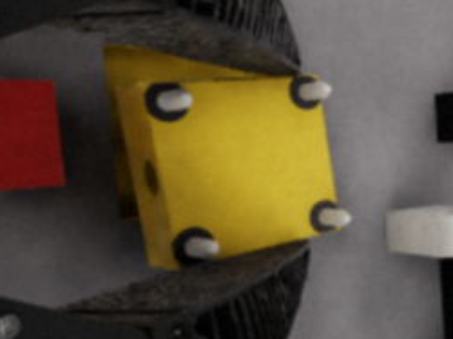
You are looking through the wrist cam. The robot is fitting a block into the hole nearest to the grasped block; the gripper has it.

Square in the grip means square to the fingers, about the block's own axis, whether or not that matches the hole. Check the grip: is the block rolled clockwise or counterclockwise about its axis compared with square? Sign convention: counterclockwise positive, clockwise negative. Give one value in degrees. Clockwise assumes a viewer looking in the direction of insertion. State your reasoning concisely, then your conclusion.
Across its leading end, its midline runs from (207, 84) to (235, 243)
Square in the fingers, that would run from (217, 84) to (225, 245)
So it's rolled about 7° counterclockwise
So: 7

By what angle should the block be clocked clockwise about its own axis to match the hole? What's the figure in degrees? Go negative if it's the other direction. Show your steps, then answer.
Across its leading end, its midline runs from (207, 84) to (235, 243)
Matched to the hole, that would run from (213, 84) to (228, 245)
So it's rolled about 4° counterclockwise
So: 4
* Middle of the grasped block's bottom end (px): (221, 165)
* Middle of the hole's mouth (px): (206, 130)
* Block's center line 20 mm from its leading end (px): (255, 164)
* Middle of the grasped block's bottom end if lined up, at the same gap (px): (219, 129)
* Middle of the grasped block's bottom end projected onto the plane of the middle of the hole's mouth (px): (208, 165)
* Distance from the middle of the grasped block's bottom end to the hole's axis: 10.1 mm
